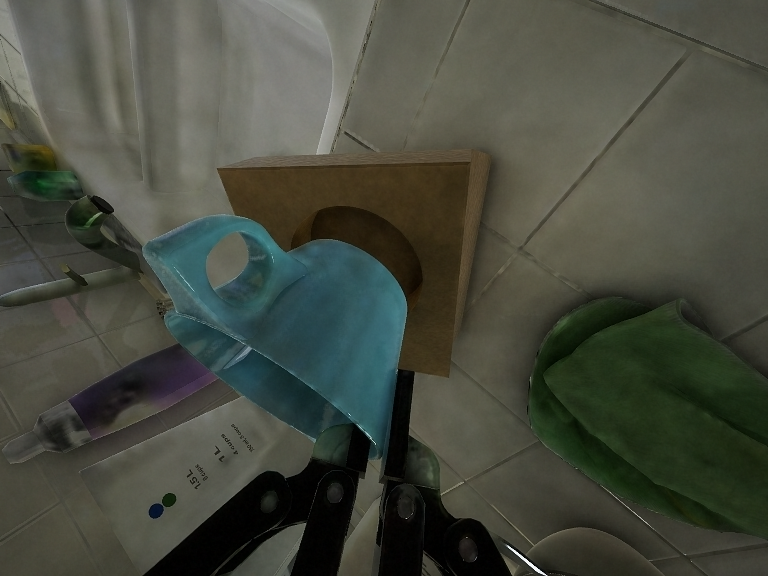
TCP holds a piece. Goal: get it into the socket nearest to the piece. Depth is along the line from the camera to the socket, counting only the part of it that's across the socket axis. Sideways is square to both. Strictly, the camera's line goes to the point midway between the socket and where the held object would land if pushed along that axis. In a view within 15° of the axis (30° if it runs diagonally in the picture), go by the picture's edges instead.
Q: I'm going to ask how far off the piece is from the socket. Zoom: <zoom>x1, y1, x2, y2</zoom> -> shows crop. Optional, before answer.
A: <zoom>160, 90, 520, 450</zoom>
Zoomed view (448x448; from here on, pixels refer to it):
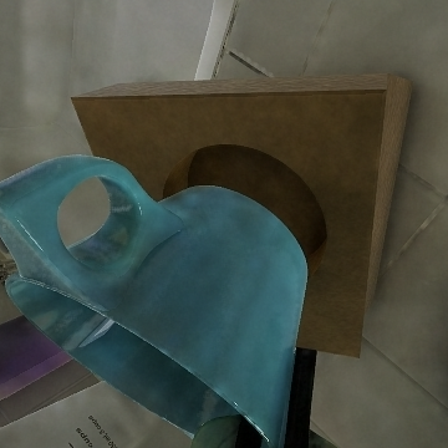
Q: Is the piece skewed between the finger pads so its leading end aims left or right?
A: right
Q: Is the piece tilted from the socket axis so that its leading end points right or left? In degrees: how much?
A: right, 4°
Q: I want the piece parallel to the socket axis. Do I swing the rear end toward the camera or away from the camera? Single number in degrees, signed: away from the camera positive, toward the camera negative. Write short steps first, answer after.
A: Leading end at [237, 248]
50 mm back along its center line: [166, 344]
If it were straight, that would be at [183, 336]
The difference has a component of 19.4 px away from the camera
At about 1.62 px/mm, that's 19.4 / 1.62 = 12.0 mm
Its rear end leans asin(12.0 / 50) = 14° that way, so its leading end points toward the camera
So: -14
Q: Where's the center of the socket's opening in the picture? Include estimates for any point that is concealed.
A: [240, 230]
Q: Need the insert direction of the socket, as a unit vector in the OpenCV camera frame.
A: [0.26, -0.56, 0.78]
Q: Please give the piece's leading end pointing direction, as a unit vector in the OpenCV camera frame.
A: [0.42, -0.66, 0.62]
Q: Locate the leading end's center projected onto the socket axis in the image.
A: [231, 244]
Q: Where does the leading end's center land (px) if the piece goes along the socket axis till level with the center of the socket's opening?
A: [247, 233]
